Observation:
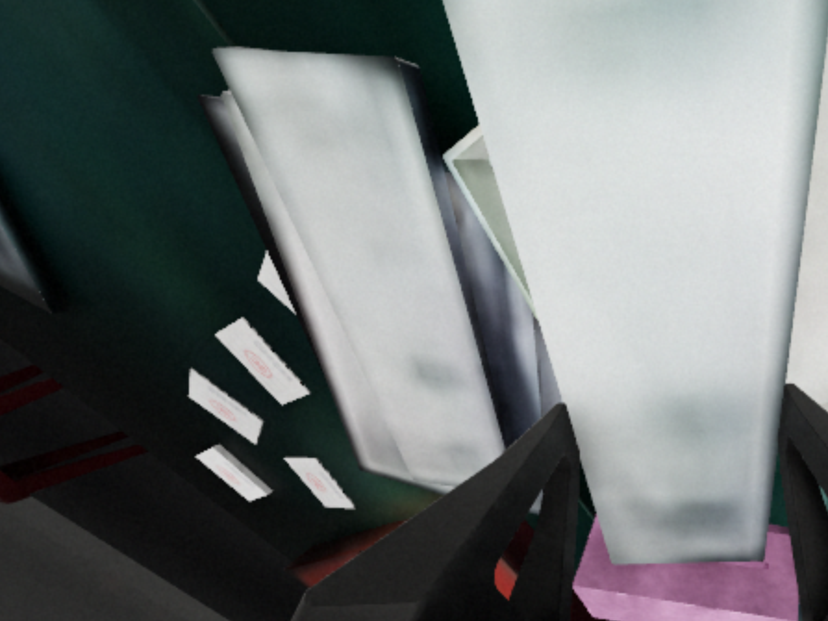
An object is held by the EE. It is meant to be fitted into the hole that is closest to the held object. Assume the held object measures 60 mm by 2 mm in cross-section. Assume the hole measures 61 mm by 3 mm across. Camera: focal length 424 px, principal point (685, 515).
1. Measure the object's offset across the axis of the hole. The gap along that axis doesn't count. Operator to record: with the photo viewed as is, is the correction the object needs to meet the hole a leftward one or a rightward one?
Rightward
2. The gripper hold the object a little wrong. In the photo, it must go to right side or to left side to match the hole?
Right side
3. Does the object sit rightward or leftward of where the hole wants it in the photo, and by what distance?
Leftward, 2.7 mm
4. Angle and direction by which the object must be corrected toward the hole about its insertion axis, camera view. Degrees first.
10° clockwise
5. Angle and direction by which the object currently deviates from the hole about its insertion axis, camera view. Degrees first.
10° counterclockwise
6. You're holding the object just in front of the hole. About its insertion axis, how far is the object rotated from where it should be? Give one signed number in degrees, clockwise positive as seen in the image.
-10°
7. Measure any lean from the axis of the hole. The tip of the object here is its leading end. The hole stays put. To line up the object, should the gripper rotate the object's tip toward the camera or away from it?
Rotate the tip 13° away from the camera.
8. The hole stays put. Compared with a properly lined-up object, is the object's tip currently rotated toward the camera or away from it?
The tip is rotated 13° toward the camera.
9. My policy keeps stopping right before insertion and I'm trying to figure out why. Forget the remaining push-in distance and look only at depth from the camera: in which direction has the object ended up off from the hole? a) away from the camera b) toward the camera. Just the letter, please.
b
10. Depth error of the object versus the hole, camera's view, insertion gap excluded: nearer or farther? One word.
nearer
